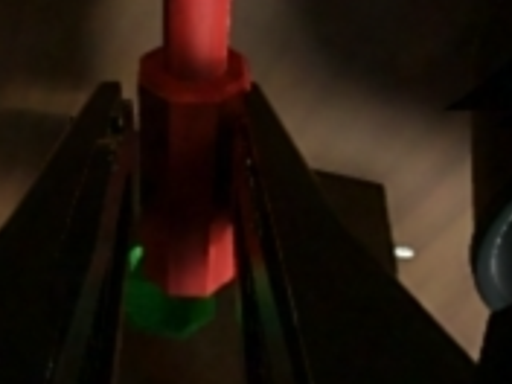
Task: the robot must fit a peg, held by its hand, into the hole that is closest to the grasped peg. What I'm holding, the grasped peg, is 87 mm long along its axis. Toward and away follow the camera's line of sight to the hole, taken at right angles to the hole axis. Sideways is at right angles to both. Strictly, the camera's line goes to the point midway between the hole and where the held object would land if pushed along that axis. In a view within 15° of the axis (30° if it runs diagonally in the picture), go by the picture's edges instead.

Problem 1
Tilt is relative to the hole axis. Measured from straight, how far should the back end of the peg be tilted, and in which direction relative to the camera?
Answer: 2°, toward the camera

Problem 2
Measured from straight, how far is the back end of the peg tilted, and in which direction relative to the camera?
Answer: 2°, away from the camera

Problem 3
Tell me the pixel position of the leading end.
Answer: (187, 265)

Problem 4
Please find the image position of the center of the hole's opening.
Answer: (160, 287)

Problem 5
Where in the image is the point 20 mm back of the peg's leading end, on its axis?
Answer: (190, 164)

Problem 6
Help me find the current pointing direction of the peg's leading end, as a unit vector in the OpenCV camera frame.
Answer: [0.00, 0.71, 0.71]

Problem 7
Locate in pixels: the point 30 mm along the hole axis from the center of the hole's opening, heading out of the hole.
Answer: (218, 163)

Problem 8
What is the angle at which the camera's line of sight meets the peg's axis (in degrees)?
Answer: 45

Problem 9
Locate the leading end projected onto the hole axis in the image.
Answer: (172, 261)

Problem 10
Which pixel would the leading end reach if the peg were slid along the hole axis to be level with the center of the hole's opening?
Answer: (174, 290)
